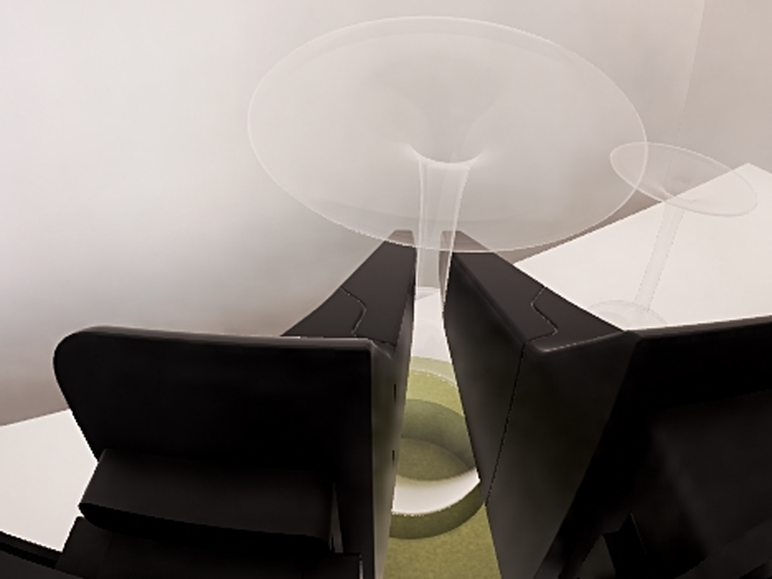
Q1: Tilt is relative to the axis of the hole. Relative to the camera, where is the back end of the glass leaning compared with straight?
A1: Toward the camera
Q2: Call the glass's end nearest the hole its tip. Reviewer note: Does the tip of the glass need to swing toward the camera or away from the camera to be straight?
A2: The tip needs to swing 15° toward the camera.
